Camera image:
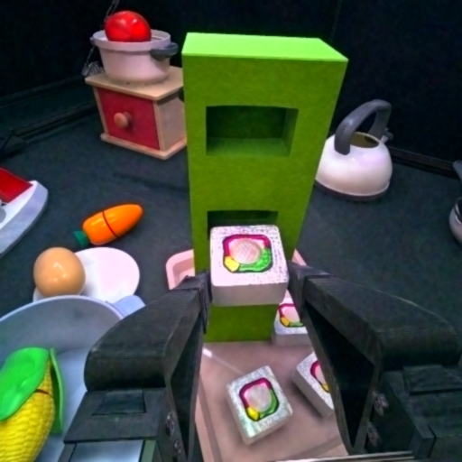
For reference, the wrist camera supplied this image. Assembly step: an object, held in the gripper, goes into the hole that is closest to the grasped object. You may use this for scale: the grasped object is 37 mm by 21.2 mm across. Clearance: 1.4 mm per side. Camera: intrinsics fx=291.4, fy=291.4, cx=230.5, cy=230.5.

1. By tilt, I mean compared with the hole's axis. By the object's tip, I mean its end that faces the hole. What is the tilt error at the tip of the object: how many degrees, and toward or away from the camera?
5° toward the camera
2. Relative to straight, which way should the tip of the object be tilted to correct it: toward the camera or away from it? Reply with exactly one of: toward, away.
away
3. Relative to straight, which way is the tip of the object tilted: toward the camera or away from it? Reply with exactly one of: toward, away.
toward
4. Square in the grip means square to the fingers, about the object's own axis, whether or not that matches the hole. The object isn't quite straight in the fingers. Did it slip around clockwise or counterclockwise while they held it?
It slipped around clockwise, 2 degrees.
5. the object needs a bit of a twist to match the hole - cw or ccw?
cw
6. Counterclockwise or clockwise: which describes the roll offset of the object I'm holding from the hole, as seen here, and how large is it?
Counterclockwise, 2°.
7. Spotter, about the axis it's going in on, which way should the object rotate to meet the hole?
Clockwise
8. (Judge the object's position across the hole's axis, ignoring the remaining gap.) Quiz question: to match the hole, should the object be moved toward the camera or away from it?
Toward it
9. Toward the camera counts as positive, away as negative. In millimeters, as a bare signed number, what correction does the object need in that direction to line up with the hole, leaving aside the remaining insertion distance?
3.3
